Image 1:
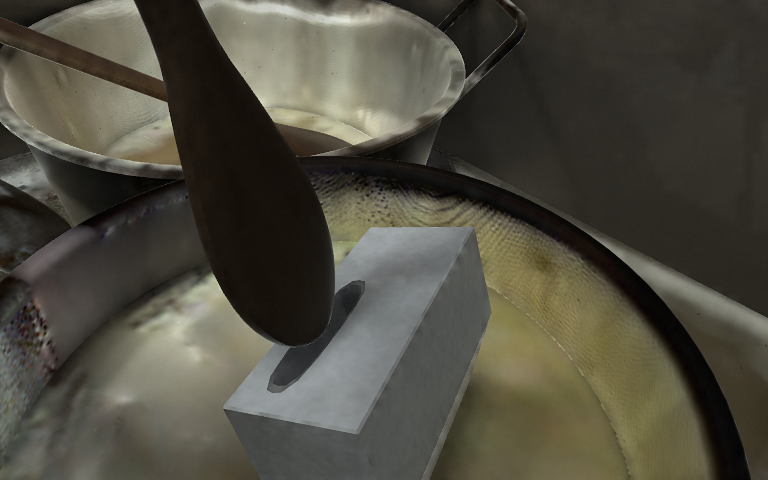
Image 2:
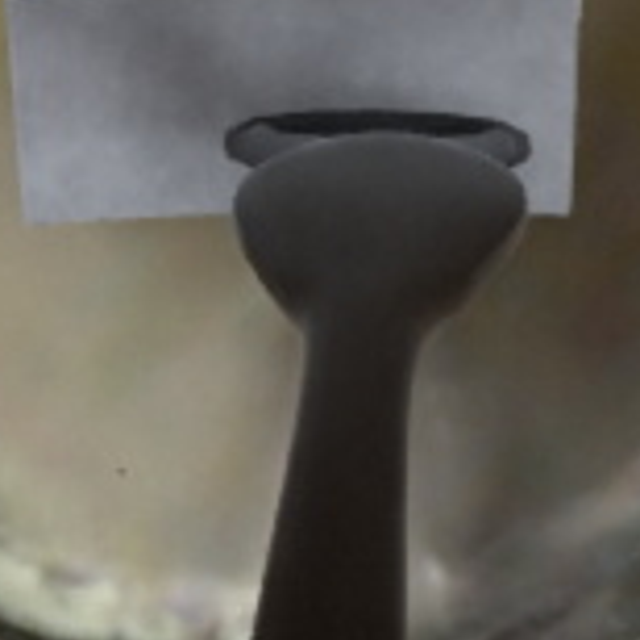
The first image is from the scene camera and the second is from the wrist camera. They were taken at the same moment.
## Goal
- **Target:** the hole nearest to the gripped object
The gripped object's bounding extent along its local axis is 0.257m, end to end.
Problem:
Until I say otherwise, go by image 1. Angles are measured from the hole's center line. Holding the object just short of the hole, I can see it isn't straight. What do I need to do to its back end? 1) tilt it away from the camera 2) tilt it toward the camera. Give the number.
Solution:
2
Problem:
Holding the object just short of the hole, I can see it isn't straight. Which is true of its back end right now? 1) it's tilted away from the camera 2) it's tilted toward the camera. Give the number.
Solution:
1
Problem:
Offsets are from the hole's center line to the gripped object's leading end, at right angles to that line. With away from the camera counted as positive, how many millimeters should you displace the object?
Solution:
1.0 mm
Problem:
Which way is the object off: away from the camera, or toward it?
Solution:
toward
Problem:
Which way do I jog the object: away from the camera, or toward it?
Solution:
away
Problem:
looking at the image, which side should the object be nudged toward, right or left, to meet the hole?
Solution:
right
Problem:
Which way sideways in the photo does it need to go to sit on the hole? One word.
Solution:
right
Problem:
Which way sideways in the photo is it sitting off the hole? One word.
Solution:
left
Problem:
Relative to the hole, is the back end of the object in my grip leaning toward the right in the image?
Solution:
No
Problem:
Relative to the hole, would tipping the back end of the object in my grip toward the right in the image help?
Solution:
Yes
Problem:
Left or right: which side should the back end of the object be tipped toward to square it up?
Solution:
Right
